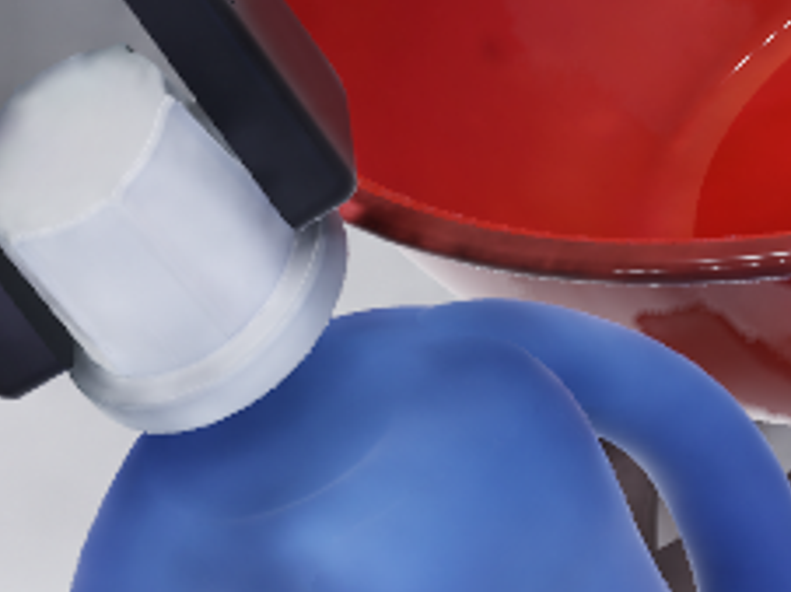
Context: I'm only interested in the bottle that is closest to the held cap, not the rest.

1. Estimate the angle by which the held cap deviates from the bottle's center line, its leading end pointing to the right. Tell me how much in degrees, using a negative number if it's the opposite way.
13.9

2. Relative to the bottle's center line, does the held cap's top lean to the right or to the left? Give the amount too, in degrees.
left, 13.9°

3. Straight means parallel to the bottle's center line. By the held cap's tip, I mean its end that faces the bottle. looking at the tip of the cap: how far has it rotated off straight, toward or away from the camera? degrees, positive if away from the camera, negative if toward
+7.5°

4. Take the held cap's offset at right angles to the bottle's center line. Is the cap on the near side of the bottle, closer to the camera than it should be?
No

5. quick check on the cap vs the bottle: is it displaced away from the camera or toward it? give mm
away from the camera, 2.3 mm
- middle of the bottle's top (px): [273, 421]
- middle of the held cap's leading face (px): [216, 306]
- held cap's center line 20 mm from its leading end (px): [89, 167]
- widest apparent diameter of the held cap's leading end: 314 px
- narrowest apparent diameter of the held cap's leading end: 201 px
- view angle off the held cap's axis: 50.2°
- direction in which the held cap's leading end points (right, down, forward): [0.49, 0.57, 0.66]
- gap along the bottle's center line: 0.0114 m
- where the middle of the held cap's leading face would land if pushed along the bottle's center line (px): [263, 408]
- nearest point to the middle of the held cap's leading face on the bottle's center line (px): [227, 318]
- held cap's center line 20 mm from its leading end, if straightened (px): [132, 120]
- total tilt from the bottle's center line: 15.7°
